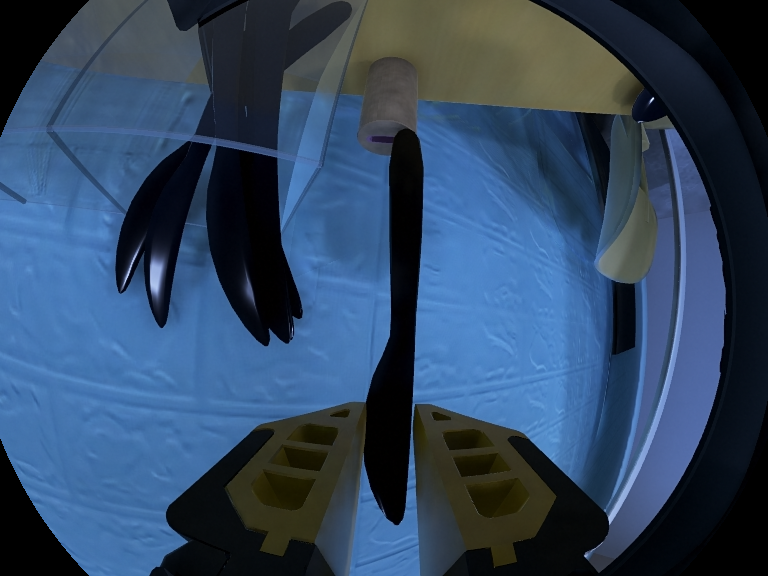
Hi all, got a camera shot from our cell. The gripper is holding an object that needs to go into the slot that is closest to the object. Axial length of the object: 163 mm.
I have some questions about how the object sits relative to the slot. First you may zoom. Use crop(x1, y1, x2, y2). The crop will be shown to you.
crop(340, 100, 500, 260)
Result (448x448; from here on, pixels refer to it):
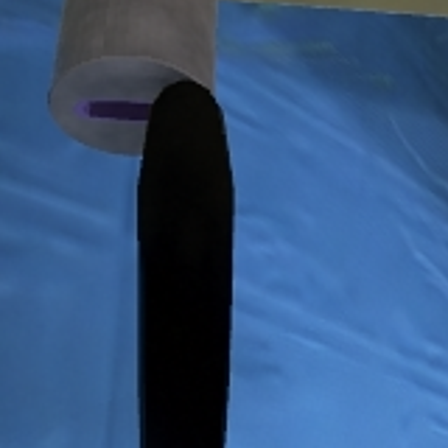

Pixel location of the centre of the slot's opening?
(130, 111)

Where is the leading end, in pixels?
(187, 85)

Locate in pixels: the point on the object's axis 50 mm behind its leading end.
(174, 379)

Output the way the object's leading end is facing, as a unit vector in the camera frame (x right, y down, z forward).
[0.06, -0.99, 0.16]

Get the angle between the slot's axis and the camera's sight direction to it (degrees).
52°

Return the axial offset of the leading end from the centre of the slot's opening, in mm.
1 mm

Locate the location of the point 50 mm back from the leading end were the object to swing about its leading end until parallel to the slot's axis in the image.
(171, 381)

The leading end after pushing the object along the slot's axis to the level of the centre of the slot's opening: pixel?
(187, 79)

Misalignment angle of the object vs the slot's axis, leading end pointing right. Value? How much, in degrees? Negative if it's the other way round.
0

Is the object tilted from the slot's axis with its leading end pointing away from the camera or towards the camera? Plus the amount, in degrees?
Away, 1°

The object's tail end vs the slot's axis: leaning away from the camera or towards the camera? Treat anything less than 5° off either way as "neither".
neither

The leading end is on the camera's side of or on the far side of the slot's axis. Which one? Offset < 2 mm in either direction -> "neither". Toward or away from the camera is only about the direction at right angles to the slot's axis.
Camera's side

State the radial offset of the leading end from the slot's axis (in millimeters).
13 mm
